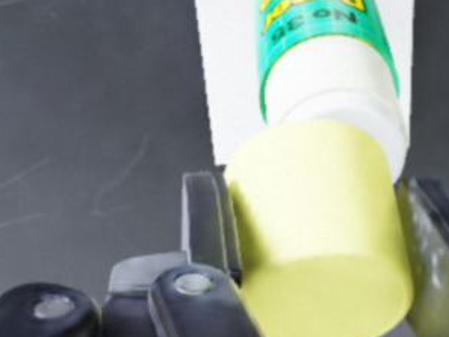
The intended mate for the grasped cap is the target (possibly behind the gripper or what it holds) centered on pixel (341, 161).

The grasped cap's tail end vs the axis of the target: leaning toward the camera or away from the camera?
Away
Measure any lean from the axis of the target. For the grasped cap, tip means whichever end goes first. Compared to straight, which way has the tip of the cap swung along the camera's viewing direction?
Toward the camera
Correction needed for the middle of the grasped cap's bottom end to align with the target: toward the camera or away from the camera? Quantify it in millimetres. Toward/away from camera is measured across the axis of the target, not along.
Away, 3 mm
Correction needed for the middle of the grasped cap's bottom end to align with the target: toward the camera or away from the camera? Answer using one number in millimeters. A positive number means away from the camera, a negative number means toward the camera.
3
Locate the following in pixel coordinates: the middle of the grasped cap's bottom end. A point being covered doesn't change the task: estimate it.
(305, 177)
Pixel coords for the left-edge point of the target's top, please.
(276, 172)
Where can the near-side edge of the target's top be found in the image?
(333, 106)
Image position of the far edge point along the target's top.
(348, 211)
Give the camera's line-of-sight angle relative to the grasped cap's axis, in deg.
48°
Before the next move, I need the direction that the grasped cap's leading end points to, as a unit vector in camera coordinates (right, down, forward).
[-0.02, -0.77, 0.64]
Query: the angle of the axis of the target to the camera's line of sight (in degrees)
35°
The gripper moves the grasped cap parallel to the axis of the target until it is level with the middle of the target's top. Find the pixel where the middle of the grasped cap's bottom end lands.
(302, 153)
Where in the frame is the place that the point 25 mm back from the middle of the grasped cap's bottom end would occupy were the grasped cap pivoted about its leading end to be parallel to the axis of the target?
(317, 266)
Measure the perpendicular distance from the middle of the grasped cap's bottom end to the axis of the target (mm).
8 mm
